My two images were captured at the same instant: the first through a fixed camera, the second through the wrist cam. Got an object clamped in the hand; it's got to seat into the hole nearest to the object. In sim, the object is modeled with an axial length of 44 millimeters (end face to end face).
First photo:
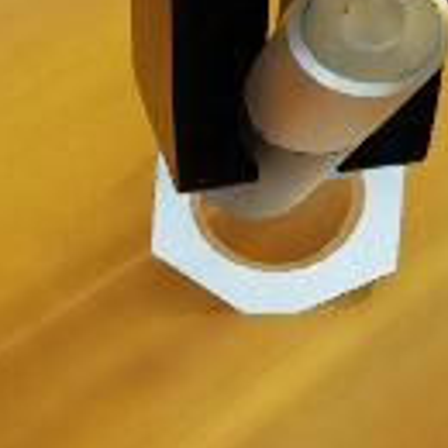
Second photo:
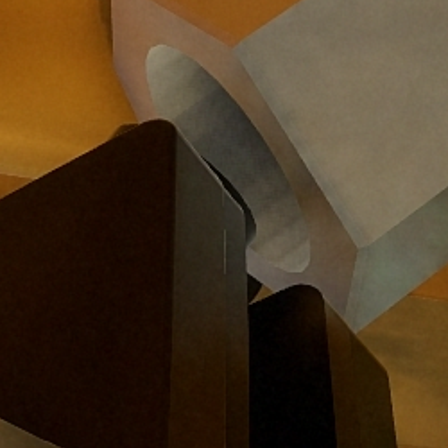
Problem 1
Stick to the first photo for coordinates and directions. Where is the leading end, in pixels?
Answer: [253, 170]
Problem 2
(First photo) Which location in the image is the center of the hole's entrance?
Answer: [275, 194]
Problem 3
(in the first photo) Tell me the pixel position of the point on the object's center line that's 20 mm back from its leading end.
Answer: [298, 115]
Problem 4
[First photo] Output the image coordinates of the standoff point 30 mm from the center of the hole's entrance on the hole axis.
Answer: [279, 210]
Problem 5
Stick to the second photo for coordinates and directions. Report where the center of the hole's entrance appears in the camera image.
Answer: [226, 160]
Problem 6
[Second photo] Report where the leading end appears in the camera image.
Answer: [186, 181]
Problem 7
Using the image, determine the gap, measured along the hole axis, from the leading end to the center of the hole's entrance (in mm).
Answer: 3.8
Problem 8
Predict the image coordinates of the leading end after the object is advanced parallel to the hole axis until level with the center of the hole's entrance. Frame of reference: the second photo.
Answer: [237, 146]
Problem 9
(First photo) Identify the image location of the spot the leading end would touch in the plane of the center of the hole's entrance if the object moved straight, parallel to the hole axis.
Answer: [253, 169]
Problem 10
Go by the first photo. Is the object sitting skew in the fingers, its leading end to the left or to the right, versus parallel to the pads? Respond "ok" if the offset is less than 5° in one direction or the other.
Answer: ok
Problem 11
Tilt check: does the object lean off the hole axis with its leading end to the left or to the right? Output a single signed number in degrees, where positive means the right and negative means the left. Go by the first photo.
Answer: -10
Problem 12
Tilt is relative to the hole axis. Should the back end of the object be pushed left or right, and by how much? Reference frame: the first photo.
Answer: Left, 10°
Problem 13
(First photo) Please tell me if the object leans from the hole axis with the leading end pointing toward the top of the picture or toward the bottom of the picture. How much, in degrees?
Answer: 15° down
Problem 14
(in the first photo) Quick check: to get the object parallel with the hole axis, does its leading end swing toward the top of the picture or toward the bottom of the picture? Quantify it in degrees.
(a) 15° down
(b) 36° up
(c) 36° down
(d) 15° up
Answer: d
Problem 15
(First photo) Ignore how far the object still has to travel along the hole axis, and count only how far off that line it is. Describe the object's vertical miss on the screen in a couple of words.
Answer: Too far up
